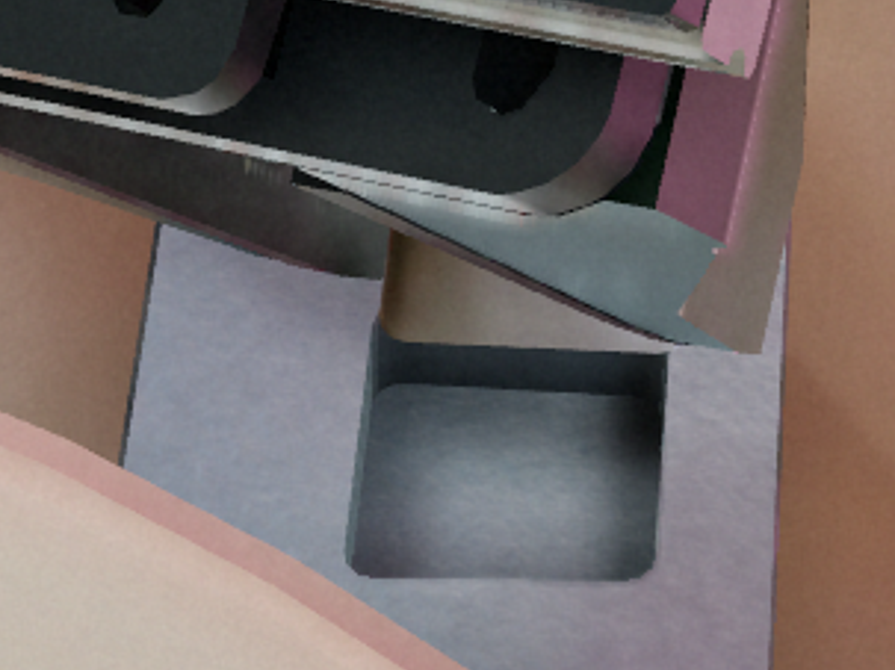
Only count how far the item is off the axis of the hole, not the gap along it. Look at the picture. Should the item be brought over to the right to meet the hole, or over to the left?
left
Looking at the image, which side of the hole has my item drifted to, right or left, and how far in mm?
Right, 1.5 mm
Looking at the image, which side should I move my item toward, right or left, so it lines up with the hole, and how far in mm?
Left, 1.5 mm
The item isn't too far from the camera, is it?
Yes, it is.
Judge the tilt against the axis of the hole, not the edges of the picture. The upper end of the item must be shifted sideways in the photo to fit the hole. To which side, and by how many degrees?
Left, 4°
